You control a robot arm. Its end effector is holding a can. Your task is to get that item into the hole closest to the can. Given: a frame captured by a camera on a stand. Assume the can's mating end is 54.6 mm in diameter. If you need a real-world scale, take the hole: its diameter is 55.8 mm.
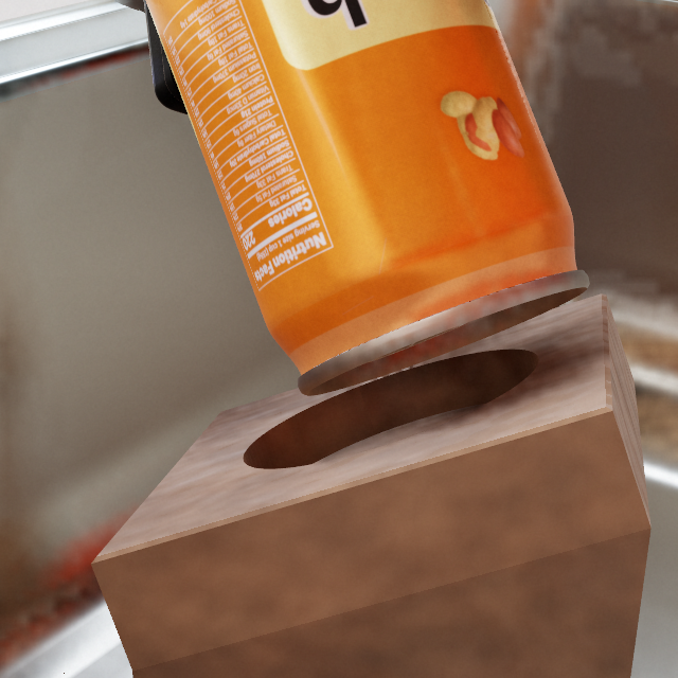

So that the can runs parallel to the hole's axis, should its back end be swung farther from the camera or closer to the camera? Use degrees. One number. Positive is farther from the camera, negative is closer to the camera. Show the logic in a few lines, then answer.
If it were straight, the can would be seen about 80° from end-on
It's seen about 94° from end-on
Its back end leans 94 - 80 = 14° farther from the camera, so its leading end points closer to the camera
=> -14
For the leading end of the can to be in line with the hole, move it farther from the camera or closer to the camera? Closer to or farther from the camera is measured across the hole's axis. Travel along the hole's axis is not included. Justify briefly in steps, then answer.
Leading end at (446, 342), hole at (389, 406)
Gap along the axis ≈ 9.4 mm
Pushed straight in, it lands at (463, 393)
Its miss has a component of 11.7 px closer to the camera
Scale that way ≈ 1.19 px/mm
Offset = 11.7 / 1.19 = 9.8 mm
=> Farther
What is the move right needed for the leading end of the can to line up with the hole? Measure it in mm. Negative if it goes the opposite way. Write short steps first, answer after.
Leading end at (446, 342), hole at (389, 406)
Gap along the axis ≈ 9.4 mm
Pushed straight in, it lands at (463, 393)
Its miss has a component of 74.1 px right
Scale that way ≈ 5.67 px/mm
Offset = 74.1 / 5.67 = 13.1 mm
=> -13.1
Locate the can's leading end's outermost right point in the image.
(591, 288)
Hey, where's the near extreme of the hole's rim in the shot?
(397, 441)
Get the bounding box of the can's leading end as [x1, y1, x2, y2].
[302, 285, 590, 397]
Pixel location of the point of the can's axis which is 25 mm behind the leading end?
(395, 208)
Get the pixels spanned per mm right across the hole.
5.6
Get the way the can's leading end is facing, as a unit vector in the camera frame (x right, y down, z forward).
[0.35, 0.93, -0.10]
